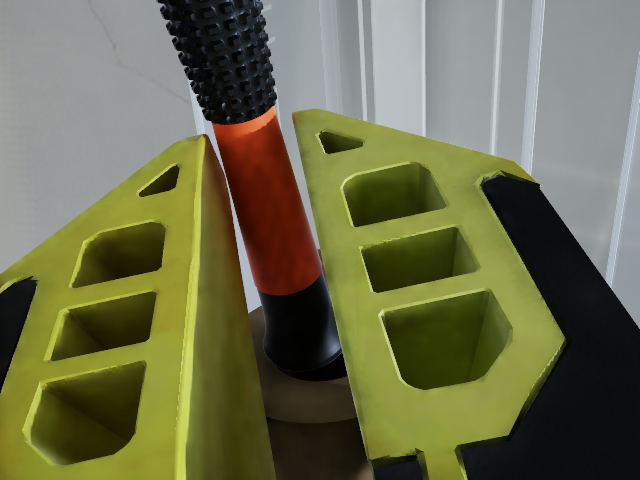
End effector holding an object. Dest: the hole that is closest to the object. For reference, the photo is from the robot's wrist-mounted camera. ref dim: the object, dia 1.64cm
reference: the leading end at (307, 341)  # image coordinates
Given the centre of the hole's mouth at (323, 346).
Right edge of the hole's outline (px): (375, 339)
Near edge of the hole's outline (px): (328, 380)
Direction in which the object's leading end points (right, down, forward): [0.19, 0.80, 0.57]
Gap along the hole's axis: 1.4 mm
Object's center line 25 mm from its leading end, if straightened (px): (292, 224)
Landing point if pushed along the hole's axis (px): (308, 347)
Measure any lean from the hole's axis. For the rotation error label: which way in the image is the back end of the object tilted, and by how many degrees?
Left, 6°
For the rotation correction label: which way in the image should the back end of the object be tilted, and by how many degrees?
Right, 6°
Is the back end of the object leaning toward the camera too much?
Yes
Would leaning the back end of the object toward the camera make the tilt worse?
Yes
